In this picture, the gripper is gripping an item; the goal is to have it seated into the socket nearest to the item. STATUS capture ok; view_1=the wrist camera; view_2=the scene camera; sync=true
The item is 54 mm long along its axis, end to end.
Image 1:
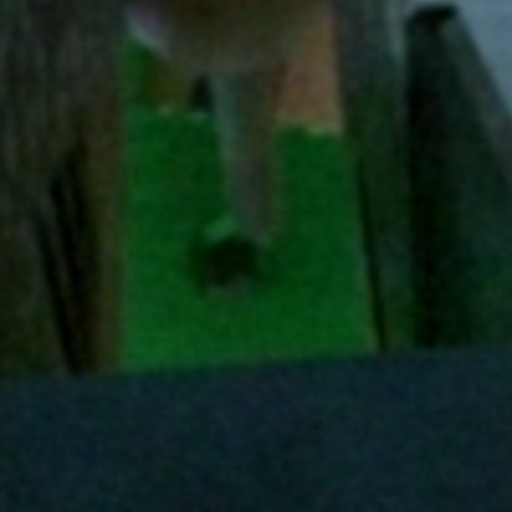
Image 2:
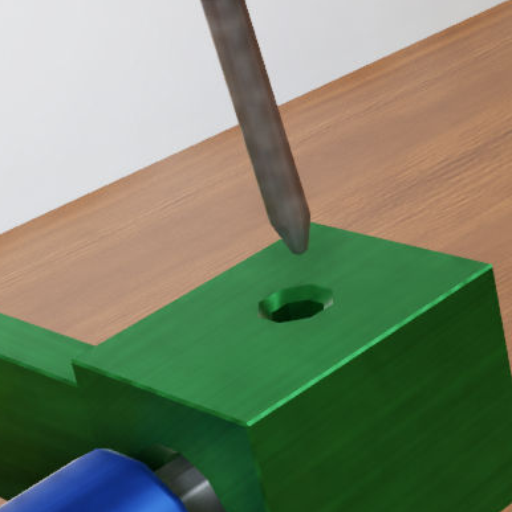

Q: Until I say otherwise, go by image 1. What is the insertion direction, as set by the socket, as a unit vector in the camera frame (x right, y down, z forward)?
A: [0.09, 0.54, 0.84]
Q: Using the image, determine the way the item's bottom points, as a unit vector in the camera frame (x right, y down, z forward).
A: [0.07, 0.63, 0.77]
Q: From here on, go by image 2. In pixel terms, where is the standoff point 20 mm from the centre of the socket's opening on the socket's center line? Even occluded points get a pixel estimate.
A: [256, 129]
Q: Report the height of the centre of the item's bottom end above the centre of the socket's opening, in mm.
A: 4.5 mm
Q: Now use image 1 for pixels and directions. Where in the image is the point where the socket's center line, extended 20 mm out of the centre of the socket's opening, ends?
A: [206, 154]
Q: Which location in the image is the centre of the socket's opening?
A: [231, 261]
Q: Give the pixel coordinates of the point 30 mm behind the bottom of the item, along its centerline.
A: [230, 14]
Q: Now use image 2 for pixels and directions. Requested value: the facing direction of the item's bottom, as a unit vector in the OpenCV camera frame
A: [0.28, 0.92, 0.28]
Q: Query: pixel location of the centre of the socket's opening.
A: [295, 303]
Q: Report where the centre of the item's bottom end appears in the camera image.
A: [300, 252]
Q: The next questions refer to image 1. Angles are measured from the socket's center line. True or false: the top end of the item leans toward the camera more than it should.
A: False
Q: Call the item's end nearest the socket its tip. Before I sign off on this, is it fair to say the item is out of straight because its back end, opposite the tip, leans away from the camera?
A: Yes
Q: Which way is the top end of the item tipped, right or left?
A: It's tipped right.
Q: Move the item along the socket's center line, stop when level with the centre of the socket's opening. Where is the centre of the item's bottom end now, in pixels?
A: [264, 257]
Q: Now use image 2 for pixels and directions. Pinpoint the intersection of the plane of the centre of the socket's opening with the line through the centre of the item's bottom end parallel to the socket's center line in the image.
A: [308, 290]
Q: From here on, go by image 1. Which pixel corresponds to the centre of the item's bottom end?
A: [259, 235]
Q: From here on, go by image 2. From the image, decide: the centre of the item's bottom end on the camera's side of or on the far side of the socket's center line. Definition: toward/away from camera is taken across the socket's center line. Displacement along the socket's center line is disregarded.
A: far side
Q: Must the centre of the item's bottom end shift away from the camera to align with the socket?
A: no
